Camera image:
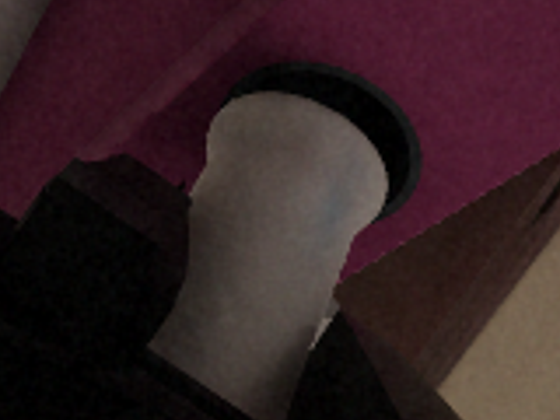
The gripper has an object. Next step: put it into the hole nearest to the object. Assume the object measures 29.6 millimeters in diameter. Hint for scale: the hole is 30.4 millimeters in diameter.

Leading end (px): [297, 160]
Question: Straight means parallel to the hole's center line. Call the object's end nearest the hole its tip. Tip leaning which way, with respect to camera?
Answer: Toward the camera.
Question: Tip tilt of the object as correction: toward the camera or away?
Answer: As correction, the tip should be tilted 8° away from the camera.
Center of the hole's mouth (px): [316, 148]
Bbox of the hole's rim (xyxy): [227, 70, 410, 219]
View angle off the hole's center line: 42°
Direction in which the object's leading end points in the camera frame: [0.35, -0.58, 0.74]
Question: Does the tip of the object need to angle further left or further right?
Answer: Further left
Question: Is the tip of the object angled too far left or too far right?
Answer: Too far right
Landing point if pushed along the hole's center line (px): [304, 144]
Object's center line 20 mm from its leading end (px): [251, 260]
